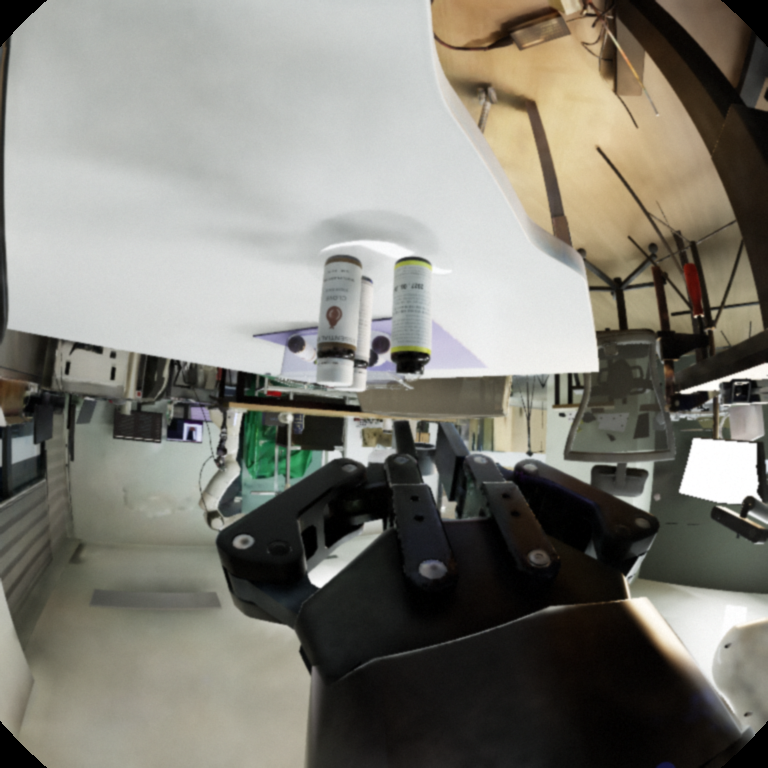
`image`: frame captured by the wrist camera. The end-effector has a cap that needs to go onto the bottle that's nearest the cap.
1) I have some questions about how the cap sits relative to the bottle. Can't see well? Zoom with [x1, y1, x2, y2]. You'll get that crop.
[360, 340, 510, 490]
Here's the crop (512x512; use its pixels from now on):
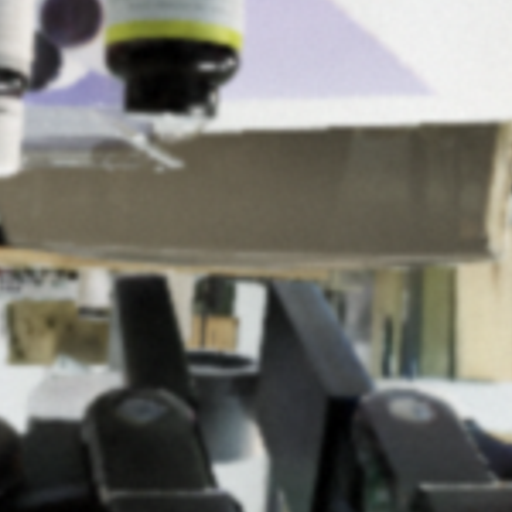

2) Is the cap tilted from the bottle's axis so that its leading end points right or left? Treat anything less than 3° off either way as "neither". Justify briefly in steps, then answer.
Leading end at [200, 359]
10 mm back along its center line: [196, 424]
If it were straight, that would be at [197, 425]
The difference has a component of 0.7 px left
At about 6.64 px/mm, that's 0.7 / 6.64 = 0.1 mm
Its back end leans asin(0.1 / 10) = 1° that way, so its leading end points right
Answer: neither

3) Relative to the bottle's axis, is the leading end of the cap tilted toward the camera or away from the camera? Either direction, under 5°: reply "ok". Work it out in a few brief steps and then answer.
If it were straight, the cap would be seen about 93° from end-on
It's seen about 100° from end-on
Its back end leans 100 - 93 = 7° away from the camera, so its leading end points toward the camera
Answer: Toward

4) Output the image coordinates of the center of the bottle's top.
[170, 115]

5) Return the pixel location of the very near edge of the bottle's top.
[169, 108]

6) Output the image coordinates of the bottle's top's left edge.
[122, 114]

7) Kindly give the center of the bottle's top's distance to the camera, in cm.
20.3 cm

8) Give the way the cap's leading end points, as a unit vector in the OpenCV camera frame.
[0.05, -1.00, 0.00]

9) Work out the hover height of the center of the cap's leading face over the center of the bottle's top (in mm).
39.6

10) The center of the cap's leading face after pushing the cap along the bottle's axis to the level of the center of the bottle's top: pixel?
[211, 98]

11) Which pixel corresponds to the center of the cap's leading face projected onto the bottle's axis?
[160, 351]
